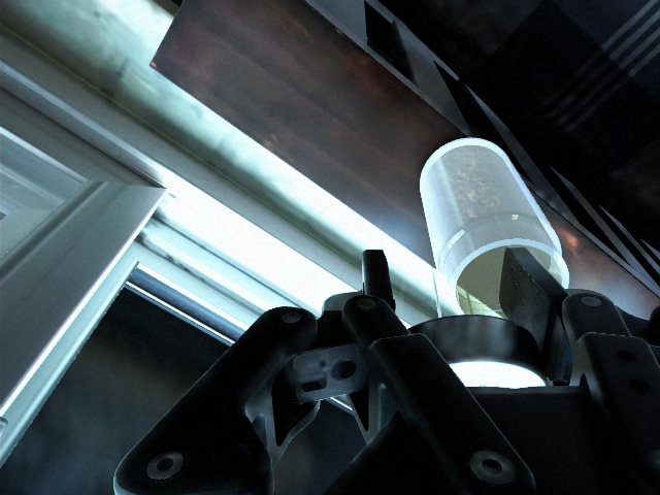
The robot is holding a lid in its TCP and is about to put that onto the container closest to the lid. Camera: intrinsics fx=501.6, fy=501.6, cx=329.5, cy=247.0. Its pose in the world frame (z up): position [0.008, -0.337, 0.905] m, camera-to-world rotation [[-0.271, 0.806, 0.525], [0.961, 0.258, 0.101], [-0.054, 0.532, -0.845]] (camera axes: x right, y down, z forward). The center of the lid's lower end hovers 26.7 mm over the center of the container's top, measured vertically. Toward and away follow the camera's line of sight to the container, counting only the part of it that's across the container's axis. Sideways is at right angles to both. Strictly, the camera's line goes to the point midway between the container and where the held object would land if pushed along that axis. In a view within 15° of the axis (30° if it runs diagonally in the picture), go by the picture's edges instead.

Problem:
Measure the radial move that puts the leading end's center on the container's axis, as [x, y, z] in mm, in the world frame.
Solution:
[-10.7, 17.8, 0.0]
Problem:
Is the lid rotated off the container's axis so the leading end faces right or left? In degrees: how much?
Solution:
4 degrees right
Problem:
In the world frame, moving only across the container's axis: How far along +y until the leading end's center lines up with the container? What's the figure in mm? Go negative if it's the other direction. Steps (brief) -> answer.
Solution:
Move right ≈ 20.6 mm, along [-0.61, 0.79, 0.00]
Move farther from the camera ≈ 2.5 mm, along [0.79, 0.61, 0.00]
y: 20.6 × 0.79 + 2.5 × 0.61 = 17.8 mm
So: 17.8
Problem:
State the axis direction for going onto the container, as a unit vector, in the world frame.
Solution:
[0.00, 0.00, -1.00]
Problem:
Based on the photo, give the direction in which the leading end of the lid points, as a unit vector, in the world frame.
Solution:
[-0.26, -0.11, -0.96]
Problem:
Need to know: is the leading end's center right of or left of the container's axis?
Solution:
Left
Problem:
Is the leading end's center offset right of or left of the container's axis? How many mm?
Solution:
20.6 mm left
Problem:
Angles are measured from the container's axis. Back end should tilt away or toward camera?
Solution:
toward
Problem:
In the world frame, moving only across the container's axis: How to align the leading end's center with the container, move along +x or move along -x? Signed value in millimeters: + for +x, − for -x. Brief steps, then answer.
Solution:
Move right ≈ 20.6 mm, along [-0.61, 0.79, 0.00]
Move farther from the camera ≈ 2.5 mm, along [0.79, 0.61, 0.00]
x: 20.6 × -0.61 + 2.5 × 0.79 = -10.6 mm
So: -10.6
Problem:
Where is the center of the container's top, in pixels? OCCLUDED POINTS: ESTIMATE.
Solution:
(508, 288)
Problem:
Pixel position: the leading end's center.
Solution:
(457, 355)
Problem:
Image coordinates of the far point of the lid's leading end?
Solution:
(472, 387)
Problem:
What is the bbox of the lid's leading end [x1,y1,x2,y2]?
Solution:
[382, 313, 536, 389]
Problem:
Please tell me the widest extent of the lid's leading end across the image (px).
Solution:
155
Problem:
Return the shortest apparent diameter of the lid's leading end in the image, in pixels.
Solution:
74
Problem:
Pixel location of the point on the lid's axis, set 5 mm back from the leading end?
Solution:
(460, 371)
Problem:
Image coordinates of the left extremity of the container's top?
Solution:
(450, 303)
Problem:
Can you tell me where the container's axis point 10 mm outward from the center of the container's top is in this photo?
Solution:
(516, 307)
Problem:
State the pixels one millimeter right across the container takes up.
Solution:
3.2
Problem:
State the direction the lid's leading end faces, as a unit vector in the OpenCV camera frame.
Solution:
[0.02, -0.75, 0.66]
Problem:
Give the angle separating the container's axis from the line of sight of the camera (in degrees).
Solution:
40
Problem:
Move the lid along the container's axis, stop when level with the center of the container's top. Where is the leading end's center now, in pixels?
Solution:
(444, 299)
